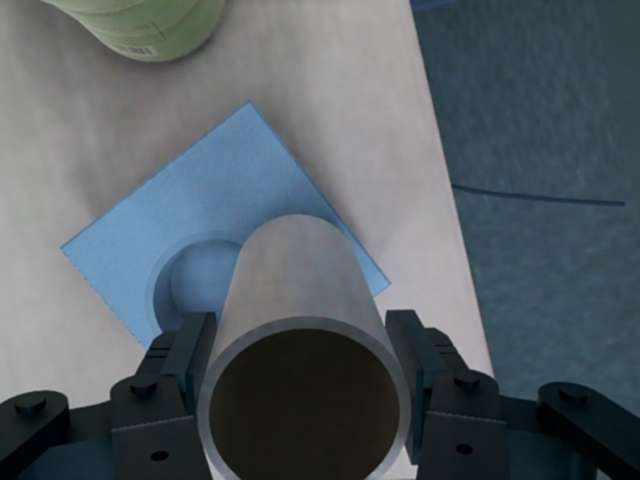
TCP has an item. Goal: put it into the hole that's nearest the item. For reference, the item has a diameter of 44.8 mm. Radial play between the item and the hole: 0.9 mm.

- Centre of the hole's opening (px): (216, 301)
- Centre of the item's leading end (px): (297, 274)
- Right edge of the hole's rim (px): (278, 300)
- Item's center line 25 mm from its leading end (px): (298, 297)
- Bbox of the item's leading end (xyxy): [235, 214, 358, 331]
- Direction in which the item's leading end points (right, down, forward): [-0.05, -0.25, 0.97]
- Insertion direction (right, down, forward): [-0.05, -0.10, 0.99]
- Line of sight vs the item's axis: 17.7°
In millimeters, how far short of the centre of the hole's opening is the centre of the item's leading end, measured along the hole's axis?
Can't tell exactly when looking along the axis: about 0 to 23 mm. A side view would help.
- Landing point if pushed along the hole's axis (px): (297, 272)
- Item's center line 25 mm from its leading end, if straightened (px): (298, 286)
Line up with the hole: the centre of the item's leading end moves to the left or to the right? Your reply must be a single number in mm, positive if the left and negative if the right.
30.3
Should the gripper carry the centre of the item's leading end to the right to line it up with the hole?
No
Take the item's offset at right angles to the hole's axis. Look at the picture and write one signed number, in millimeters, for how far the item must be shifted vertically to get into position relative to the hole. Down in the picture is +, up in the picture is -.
+10.8 mm
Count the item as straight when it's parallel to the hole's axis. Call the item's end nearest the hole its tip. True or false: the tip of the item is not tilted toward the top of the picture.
False
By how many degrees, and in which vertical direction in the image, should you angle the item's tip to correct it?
8.5° down
